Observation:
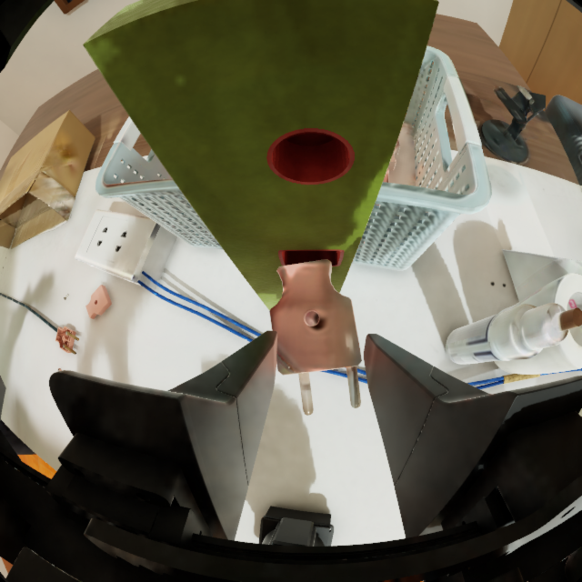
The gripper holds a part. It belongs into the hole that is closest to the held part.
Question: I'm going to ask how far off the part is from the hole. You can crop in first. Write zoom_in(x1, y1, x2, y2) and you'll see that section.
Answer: zoom_in(190, 220, 450, 480)
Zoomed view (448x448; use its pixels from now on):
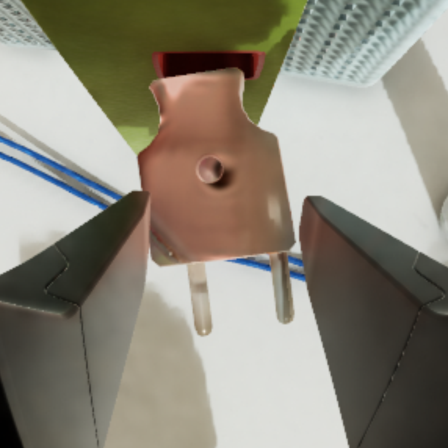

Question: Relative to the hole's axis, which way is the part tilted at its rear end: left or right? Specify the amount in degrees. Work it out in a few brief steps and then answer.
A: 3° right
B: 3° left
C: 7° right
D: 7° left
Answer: Leading end at (197, 80)
50 mm back along its center line: (223, 292)
If it were straight, that would be at (197, 294)
The difference has a component of 26.9 px right
At about 4.47 px/mm, that's 26.9 / 4.47 = 6.0 mm
Its rear end leans asin(6.0 / 50) = 7° that way, so its leading end points left
Answer: C

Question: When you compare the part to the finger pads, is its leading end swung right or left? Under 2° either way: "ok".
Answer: Left

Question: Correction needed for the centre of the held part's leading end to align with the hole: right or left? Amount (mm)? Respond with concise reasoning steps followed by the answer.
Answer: Leading end at (197, 80), hole at (208, 66)
Gap along the axis ≈ 3.7 mm
Pushed straight in, it lands at (197, 66)
Its miss has a component of 10.8 px left
Scale that way ≈ 4.11 px/mm
Offset = 10.8 / 4.11 = 2.6 mm
Answer: Right, 2.6 mm

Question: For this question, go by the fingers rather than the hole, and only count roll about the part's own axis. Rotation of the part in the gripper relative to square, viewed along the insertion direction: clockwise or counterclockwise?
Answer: Counterclockwise
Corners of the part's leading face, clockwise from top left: (146, 77), (242, 62), (243, 83), (159, 96)
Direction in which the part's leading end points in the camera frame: [-0.11, -0.96, 0.26]
